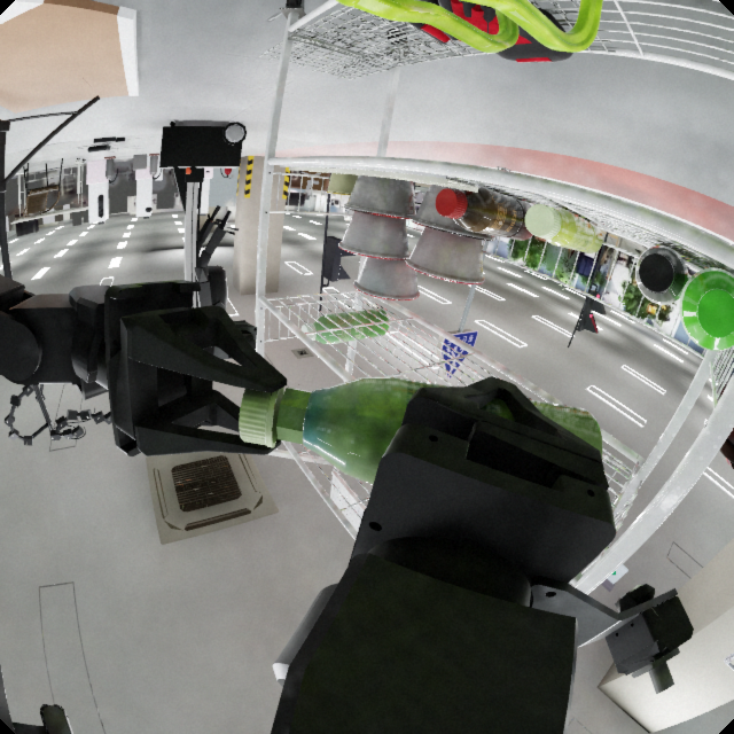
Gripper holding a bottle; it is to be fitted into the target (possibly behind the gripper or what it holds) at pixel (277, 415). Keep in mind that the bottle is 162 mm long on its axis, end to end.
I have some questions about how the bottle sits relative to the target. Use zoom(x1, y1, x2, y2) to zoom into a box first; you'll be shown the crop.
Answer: zoom(240, 320, 410, 490)
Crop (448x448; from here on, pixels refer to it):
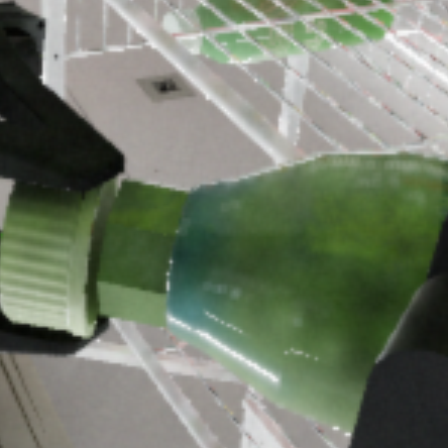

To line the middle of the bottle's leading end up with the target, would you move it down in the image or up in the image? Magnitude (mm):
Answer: Down, 1.7 mm
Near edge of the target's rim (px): (87, 250)
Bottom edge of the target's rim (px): (90, 327)
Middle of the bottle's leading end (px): (116, 244)

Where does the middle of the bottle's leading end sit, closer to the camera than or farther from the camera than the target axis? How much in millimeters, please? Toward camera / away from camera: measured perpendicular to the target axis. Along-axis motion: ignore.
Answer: Can't tell exactly from this view: somewhere between 8.0 mm closer and 7.0 mm farther. A closer look or another angle would help.
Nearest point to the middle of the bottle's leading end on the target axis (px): (117, 254)
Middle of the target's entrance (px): (100, 251)
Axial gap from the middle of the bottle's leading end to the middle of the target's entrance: 3.2 mm
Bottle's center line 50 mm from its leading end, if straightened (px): (385, 279)
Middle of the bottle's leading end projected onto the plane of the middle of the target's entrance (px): (100, 242)

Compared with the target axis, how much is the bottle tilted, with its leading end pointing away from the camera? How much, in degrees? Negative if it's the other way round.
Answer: 4
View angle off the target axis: 81°

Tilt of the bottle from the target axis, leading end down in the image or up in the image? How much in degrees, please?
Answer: Up, 3°

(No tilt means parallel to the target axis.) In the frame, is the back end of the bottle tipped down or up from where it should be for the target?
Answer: down
